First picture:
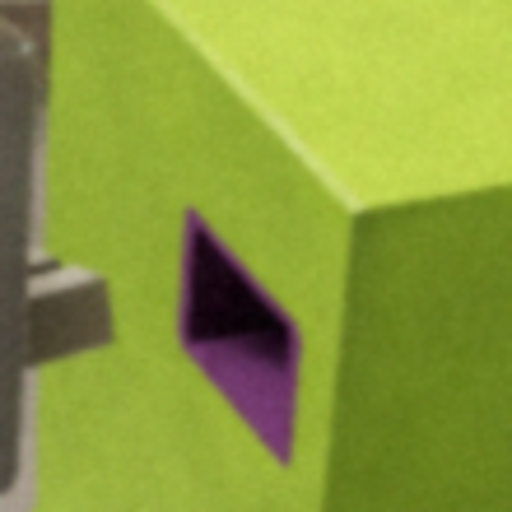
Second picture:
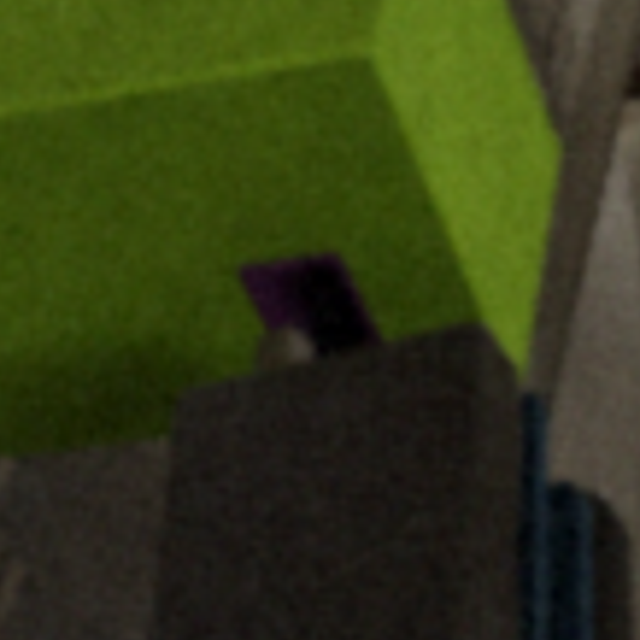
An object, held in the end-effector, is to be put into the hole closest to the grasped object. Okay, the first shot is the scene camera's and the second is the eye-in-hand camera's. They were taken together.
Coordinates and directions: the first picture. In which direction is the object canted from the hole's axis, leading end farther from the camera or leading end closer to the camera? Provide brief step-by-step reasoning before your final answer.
If it were straight, the object would be seen about 68° from end-on
It's seen about 62° from end-on
Its back end leans 68 - 62 = 6° closer to the camera, so its leading end points farther from the camera
So: farther
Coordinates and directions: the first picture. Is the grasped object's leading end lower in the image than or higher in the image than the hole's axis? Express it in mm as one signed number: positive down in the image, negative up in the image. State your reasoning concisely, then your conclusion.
Leading end at (73, 294), hole at (237, 336)
Gap along the axis ≈ 6.6 mm
Pushed straight in, it lands at (208, 270)
Its miss has a component of 69.9 px up in the image
Scale that way ≈ 22.78 px/mm
Offset = 69.9 / 22.78 = 3.1 mm
So: -3.1
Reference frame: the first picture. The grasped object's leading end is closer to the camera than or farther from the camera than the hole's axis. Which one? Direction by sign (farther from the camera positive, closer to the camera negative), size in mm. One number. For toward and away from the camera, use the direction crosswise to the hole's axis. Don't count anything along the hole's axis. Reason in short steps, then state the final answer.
The first picture: leading end at (73, 294), hole at (237, 336)
The second picture: leading end at (304, 357), hole at (317, 321)
Let g be the gap along the axis, d the offset away from the first picture's camera, and s the offset downward in the first picture
s ≈ -3.1 mm
In the first picture it looks 6.7 mm out along the axis: 0.91 g + 0.41 d = 6.7
In the second picture it looks -0.2 mm across the axis (right is positive): -0.91 d - 0.42 s = -0.2
Solving: g = 6.6 mm, d = 1.7 mm
So: 1.7
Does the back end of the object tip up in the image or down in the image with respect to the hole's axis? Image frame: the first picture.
down
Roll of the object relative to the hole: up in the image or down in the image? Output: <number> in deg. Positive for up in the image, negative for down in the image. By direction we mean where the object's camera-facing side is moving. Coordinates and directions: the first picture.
16
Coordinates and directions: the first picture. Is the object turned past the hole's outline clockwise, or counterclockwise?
counterclockwise
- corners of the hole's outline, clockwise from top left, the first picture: (194, 222), (291, 331), (280, 450), (186, 340)
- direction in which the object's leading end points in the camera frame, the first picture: [0.77, -0.35, 0.53]
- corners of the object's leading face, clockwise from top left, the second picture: (254, 337), (294, 323), (354, 376), (314, 389)
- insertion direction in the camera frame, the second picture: [0.12, -0.75, 0.65]
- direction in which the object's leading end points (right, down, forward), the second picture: [0.08, -0.84, 0.54]
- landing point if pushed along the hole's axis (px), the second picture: (323, 284)
